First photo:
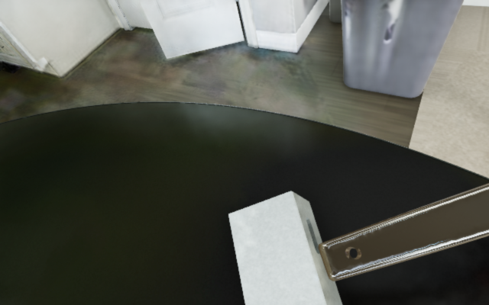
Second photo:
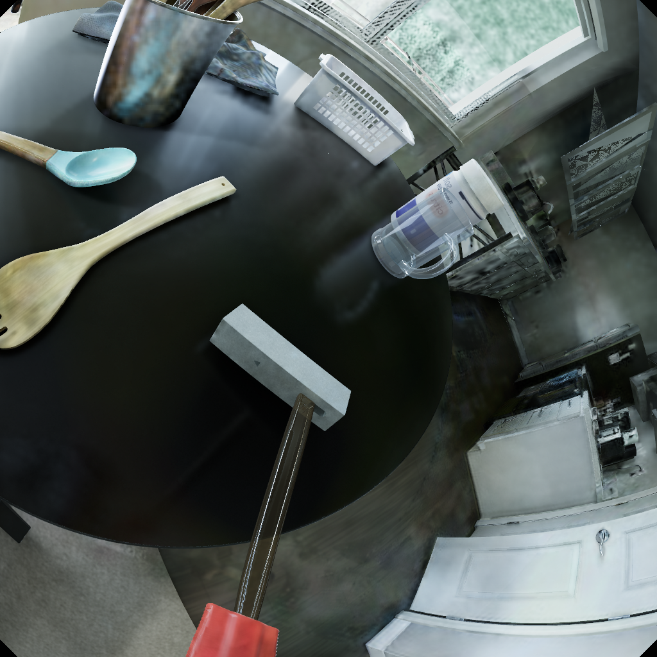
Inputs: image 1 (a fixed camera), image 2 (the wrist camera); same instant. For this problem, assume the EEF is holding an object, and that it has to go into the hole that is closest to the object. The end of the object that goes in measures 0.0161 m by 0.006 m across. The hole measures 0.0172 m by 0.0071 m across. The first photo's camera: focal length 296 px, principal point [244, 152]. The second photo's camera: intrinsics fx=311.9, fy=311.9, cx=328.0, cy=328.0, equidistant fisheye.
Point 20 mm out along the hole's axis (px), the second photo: [310, 425]
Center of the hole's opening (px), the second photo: [316, 409]
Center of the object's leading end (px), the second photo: [306, 399]
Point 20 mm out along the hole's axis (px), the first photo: [355, 222]
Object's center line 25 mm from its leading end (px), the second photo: [301, 417]
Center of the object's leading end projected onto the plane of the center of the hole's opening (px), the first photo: [319, 264]
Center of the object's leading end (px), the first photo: [324, 262]
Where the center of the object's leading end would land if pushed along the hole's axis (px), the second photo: [307, 397]
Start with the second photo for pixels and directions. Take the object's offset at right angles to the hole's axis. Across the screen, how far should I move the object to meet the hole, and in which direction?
11.0 mm to the right
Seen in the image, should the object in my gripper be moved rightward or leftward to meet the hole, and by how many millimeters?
Rightward, 11.0 mm
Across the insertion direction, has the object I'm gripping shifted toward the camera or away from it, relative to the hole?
It has shifted toward the camera.
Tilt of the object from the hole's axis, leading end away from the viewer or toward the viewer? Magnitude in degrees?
6° away
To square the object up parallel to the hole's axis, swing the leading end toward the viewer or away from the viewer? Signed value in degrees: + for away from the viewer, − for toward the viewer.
-6
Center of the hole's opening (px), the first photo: [312, 235]
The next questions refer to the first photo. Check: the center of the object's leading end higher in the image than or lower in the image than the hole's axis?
Lower
